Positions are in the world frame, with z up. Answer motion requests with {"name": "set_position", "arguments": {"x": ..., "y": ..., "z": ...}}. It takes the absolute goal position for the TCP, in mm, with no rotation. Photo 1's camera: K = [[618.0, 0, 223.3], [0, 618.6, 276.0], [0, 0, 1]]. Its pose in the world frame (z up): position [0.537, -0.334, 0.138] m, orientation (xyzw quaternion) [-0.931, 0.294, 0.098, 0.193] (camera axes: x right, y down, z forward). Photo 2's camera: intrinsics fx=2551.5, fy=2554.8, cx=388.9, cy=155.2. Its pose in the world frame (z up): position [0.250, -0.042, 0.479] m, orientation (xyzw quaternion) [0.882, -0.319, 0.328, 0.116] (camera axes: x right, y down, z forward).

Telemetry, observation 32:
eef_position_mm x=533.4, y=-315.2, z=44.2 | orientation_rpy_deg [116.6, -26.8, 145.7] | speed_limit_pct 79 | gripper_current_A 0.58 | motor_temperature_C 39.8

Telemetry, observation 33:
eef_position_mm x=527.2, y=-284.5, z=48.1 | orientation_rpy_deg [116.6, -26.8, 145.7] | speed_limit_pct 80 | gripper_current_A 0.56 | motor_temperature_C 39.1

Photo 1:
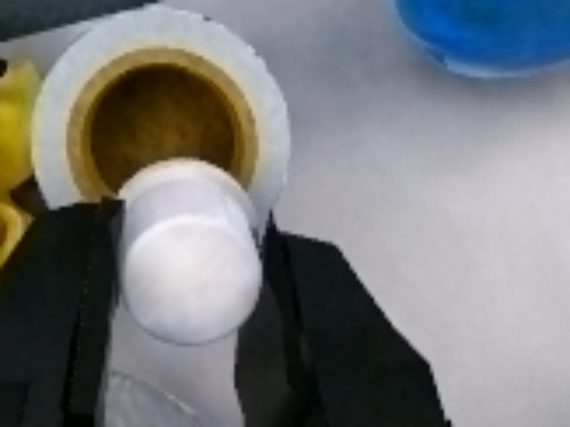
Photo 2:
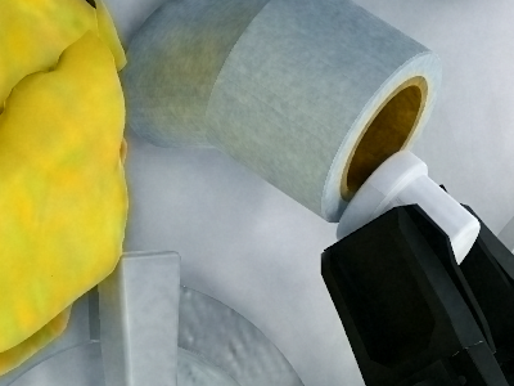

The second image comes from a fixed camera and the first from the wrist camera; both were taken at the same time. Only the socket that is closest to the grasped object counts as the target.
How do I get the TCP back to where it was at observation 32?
{"name": "set_position", "arguments": {"x": 533.4, "y": -315.2, "z": 44.2}}
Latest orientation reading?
[116.6, -26.8, 145.7]
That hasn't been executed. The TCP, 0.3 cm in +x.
{"name": "set_position", "arguments": {"x": 530.2, "y": -284.5, "z": 48.1}}
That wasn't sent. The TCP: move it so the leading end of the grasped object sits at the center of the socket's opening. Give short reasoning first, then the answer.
Now at x=527.2, y=-284.5, z=48.1
Move by x=5.9, y=11.0, z=7.2
x: 527.2 + 5.9 = 533.1
y: -284.5 + 11.0 = -273.5
z: 48.1 + 7.2 = 55.3
Final answer: {"name": "set_position", "arguments": {"x": 533.1, "y": -273.5, "z": 55.3}}
